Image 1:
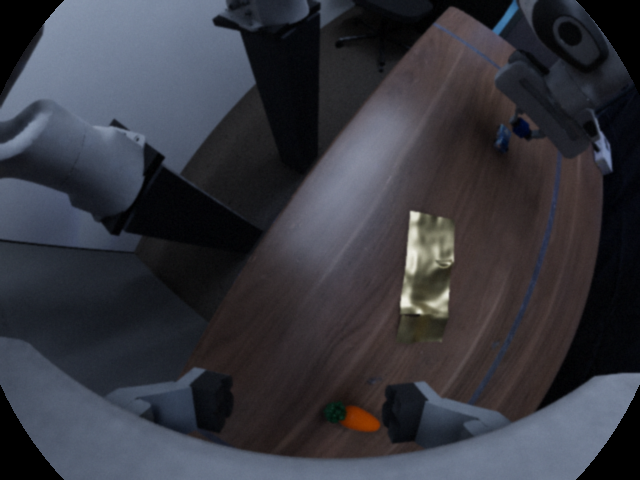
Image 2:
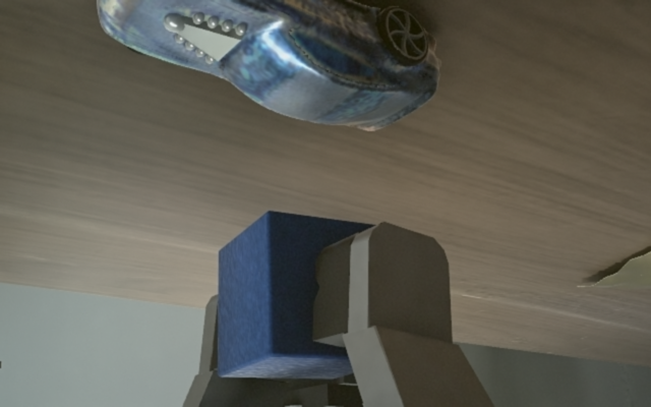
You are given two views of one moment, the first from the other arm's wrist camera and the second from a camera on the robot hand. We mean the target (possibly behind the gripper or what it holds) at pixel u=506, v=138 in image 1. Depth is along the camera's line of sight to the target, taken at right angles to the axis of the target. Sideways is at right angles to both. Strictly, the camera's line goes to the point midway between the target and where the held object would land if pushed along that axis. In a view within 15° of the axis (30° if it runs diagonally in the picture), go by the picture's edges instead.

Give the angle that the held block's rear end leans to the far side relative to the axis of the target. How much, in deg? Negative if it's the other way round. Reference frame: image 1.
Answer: -1
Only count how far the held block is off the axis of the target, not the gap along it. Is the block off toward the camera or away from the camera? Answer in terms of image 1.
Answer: away from the camera
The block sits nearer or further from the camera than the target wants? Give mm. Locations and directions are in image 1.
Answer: Further, 5.5 mm.
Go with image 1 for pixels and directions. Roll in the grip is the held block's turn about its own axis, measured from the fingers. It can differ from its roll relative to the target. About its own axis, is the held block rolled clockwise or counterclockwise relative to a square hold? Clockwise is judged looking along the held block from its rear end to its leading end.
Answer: counterclockwise
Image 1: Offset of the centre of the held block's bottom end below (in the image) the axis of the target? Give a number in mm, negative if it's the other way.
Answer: -0.6
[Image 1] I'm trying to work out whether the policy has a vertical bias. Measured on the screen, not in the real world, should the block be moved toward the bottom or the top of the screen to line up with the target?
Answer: Bottom
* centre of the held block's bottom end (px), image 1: (516, 130)
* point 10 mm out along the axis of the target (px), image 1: (509, 136)
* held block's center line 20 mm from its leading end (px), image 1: (523, 126)
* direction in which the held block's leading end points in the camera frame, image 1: [0.00, 0.08, 1.00]
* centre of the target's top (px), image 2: (313, 103)
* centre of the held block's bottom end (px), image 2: (301, 238)
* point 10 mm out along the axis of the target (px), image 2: (315, 145)
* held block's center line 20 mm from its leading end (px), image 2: (305, 342)
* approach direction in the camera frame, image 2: [-0.03, -0.93, 0.37]
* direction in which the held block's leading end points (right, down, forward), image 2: [-0.05, -0.93, 0.35]
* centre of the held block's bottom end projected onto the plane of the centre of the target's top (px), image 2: (298, 93)
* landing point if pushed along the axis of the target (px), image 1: (507, 137)
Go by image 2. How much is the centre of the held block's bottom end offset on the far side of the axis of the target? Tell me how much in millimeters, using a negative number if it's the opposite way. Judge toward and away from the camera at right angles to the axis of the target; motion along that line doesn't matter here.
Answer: -4.5
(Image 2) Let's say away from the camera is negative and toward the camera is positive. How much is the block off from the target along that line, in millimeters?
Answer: +4.5 mm
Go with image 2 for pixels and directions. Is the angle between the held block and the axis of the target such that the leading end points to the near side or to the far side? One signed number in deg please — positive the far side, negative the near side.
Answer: -1
